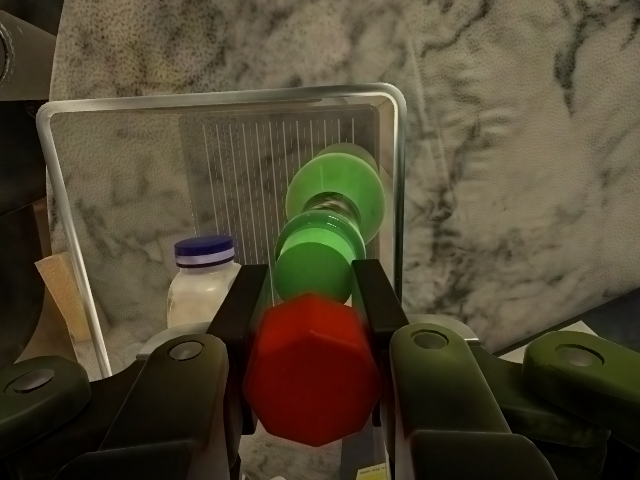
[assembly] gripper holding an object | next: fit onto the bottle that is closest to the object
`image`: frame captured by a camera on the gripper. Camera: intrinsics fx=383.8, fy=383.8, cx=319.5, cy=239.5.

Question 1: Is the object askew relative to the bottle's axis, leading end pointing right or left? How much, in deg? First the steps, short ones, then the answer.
Leading end at (312, 348)
10 mm back along its center line: (312, 381)
If it were straight, that would be at (305, 381)
The difference has a component of 7.1 px right
At about 5.7 px/mm, that's 7.1 / 5.7 = 1.2 mm
Its back end leans asin(1.2 / 10) = 7° that way, so its leading end points left
Answer: 7 degrees left

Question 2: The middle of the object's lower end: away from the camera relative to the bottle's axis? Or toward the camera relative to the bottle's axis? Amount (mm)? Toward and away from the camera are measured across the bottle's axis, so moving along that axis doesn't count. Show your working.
Leading end at (312, 348), bottle at (312, 280)
Gap along the axis ≈ 28.2 mm
Pushed straight on, it lands at (325, 288)
Its miss has a component of 4.9 px away from the camera
Scale that way ≈ 3.37 px/mm
Offset = 4.9 / 3.37 = 1.5 mm
Answer: 1.5 mm away

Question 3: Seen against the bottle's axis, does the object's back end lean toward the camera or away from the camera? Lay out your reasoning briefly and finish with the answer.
Leading end at (312, 348)
10 mm back along its center line: (312, 381)
If it were straight, that would be at (305, 381)
The difference has a component of 2.0 px toward the camera
At about 4.71 px/mm, that's 2.0 / 4.71 = 0.4 mm
Its back end leans asin(0.4 / 10) = 2° that way, so its leading end points away from the camera
Answer: toward
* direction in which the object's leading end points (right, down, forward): [-0.02, -0.30, 0.95]
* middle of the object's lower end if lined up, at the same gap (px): (295, 337)
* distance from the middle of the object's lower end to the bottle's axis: 4.1 mm
